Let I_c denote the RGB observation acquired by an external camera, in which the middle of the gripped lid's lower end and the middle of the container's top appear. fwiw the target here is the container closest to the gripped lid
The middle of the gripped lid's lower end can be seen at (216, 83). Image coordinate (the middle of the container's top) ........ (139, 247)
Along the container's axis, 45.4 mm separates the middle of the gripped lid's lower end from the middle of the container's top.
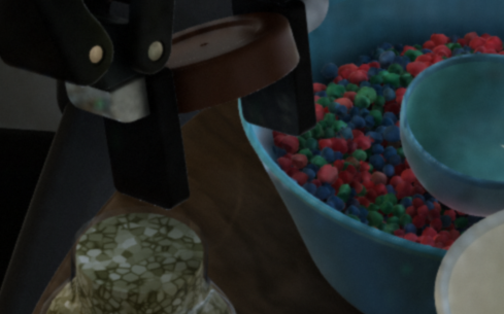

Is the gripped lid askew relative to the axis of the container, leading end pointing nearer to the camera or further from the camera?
Nearer

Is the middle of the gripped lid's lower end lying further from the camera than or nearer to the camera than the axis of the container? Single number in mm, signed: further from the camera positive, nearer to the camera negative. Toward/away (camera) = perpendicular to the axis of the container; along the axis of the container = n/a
+10.7

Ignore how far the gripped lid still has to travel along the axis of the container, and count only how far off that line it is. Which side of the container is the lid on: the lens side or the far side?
the far side

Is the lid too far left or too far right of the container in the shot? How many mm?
Right, 19.4 mm
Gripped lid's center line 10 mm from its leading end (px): (205, 47)
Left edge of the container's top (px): (69, 247)
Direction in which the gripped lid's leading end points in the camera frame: [0.28, 0.91, 0.29]
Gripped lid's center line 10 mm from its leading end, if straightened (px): (217, 50)
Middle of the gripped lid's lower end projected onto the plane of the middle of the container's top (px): (212, 223)
